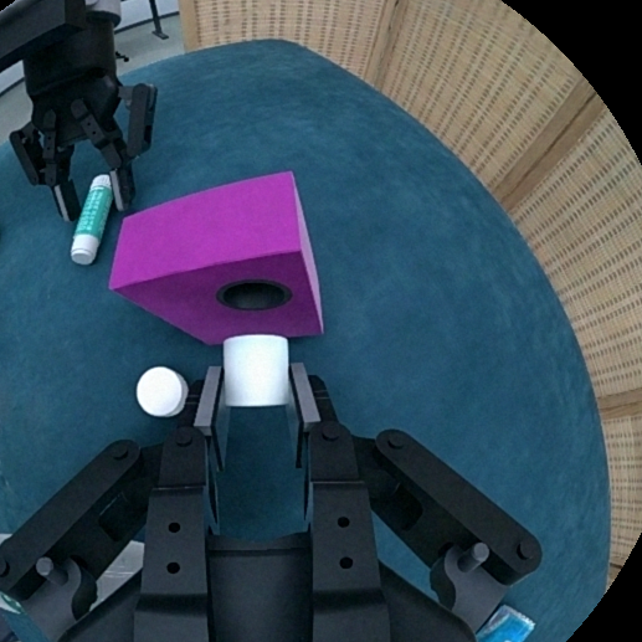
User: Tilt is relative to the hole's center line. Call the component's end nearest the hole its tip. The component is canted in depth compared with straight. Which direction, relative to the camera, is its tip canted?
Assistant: Toward the camera
